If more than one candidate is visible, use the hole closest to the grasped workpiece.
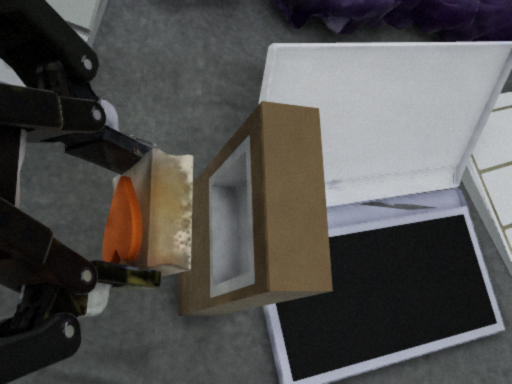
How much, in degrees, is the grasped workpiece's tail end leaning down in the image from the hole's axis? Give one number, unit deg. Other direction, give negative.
-4
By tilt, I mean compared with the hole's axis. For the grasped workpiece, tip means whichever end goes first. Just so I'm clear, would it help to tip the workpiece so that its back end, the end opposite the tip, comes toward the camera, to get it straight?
No
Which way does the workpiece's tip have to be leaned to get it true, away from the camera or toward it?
Toward
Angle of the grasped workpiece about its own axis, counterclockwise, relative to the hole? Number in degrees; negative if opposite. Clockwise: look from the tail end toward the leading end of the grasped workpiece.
-1
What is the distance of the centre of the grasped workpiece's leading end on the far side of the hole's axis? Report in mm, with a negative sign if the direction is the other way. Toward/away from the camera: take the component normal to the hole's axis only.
-1
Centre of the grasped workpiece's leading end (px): (167, 222)
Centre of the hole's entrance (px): (228, 223)
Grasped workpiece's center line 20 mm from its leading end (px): (124, 217)
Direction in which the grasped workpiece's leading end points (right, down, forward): [0.84, 0.14, 0.53]
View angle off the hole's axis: 73°
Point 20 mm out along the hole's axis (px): (186, 221)
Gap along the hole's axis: 28 mm
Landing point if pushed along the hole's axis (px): (229, 224)
